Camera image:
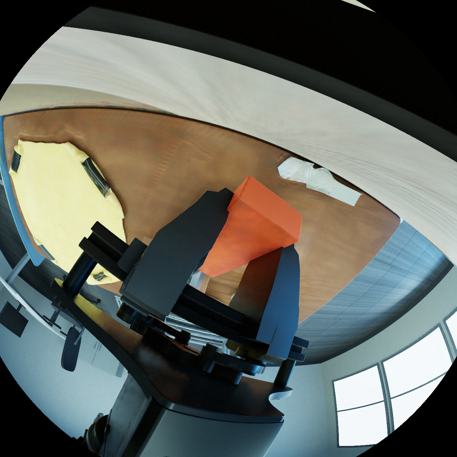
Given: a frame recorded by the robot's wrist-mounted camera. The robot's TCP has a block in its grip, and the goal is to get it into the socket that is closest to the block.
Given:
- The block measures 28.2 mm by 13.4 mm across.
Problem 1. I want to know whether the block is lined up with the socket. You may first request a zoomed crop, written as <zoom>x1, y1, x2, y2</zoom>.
<zoom>120, 160, 280, 320</zoom>
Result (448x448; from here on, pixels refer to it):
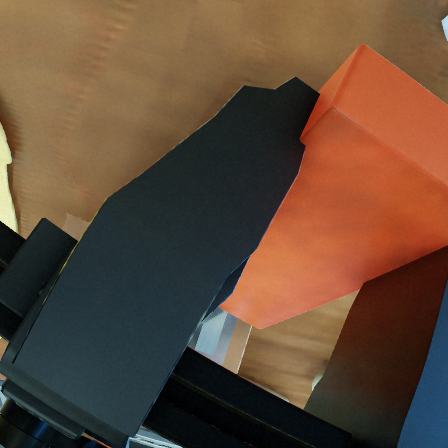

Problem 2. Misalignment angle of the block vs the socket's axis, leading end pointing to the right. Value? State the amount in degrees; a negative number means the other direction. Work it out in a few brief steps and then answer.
Leading end at (225, 285)
50 mm back along its center line: (308, 226)
If it were straight, that would be at (292, 231)
The difference has a component of 15.5 px to the right
At about 5.04 px/mm, that's 15.5 / 5.04 = 3.1 mm
Its tail end leans asin(3.1 / 50) = 4° that way, so its leading end points to the left
Answer: -4

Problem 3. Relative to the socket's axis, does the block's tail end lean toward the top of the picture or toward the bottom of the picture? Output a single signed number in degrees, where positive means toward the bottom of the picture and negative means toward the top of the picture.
-2

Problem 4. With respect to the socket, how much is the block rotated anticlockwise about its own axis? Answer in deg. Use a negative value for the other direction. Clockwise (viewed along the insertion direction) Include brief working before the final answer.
Across its leading end, its midline runs from (180, 259) to (269, 309)
Matched to the socket, that would run from (178, 264) to (271, 303)
So it's rolled about 7° clockwise
Answer: -7

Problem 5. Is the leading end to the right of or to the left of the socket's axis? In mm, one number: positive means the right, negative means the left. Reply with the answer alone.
12.2

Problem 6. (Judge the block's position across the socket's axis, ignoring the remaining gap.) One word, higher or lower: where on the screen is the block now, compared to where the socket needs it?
higher

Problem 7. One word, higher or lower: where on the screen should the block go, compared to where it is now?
lower

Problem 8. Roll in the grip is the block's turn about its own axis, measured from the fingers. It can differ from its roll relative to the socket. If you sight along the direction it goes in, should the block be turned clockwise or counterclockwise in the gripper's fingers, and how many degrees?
Clockwise, 2 degrees

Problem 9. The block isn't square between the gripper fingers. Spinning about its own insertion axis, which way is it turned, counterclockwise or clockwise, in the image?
counterclockwise

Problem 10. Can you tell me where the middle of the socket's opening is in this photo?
(173, 313)

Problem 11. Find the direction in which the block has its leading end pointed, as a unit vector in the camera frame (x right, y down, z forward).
[-0.44, 0.38, 0.81]

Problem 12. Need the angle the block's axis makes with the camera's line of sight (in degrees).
22°

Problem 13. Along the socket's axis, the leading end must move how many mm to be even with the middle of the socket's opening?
Can't tell exactly from nearly end-on: roughly 0 to 16 mm. A look from the side would settle it.

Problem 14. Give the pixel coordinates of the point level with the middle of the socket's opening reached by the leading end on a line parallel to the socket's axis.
(215, 292)

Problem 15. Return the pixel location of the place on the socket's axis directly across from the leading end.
(179, 307)

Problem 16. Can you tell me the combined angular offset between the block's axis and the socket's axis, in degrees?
4°

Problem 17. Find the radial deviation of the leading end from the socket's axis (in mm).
14.2 mm
